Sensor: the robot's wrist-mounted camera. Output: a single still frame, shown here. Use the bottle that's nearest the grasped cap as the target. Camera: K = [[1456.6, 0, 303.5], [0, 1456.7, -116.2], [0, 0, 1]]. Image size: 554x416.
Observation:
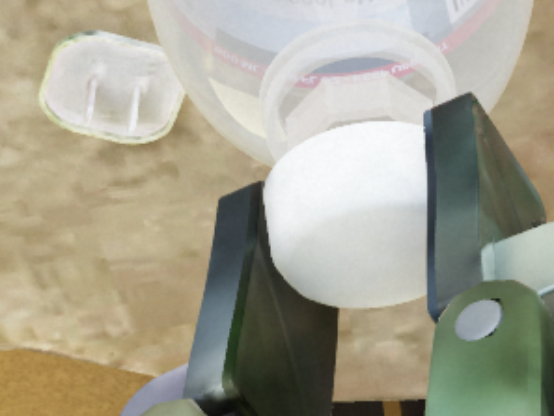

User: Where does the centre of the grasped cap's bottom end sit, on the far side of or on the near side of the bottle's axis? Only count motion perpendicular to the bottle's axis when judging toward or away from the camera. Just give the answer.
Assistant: Near side
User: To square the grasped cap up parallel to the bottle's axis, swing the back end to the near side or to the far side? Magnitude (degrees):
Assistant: 14.3° to the near side
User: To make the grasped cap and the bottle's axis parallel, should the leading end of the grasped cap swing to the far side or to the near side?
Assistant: Far side
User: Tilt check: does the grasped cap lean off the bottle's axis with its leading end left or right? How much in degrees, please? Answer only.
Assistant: 1.7° left
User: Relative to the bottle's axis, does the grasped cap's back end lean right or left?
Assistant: Right
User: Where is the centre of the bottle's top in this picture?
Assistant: (365, 169)
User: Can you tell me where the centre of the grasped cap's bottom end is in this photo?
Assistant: (366, 184)
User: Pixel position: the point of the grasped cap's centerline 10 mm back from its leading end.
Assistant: (377, 251)
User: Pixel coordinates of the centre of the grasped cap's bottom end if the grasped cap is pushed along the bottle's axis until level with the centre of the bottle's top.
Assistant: (363, 157)
